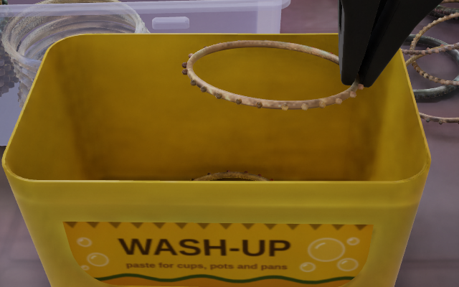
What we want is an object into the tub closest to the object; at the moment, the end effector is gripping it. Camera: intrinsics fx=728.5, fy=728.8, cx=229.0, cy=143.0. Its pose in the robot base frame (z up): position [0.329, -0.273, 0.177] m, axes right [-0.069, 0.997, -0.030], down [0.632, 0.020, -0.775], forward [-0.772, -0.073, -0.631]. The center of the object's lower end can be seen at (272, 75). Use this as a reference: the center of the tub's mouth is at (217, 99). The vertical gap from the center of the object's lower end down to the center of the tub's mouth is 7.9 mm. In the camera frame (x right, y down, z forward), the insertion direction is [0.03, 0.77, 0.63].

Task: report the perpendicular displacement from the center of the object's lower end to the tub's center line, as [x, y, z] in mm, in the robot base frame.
[2.7, -17.6, 0.0]
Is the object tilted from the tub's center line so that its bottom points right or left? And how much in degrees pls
Left, 5°
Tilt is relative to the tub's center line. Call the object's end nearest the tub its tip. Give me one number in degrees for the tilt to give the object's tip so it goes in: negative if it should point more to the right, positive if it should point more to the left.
-5°
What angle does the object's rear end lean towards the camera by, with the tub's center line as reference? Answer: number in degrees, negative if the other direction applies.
-13
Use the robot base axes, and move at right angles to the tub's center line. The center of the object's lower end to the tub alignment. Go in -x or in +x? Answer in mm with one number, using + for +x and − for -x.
3
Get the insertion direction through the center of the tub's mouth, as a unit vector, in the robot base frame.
[0.00, 0.00, -1.00]
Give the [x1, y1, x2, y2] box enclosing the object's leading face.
[182, 45, 363, 112]
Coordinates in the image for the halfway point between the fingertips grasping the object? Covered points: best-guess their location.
(354, 75)
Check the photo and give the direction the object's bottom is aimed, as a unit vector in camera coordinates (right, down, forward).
[-0.06, 0.89, 0.45]
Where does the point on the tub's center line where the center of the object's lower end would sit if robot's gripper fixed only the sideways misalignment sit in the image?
(216, 79)
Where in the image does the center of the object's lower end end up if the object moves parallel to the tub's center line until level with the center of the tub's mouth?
(272, 95)
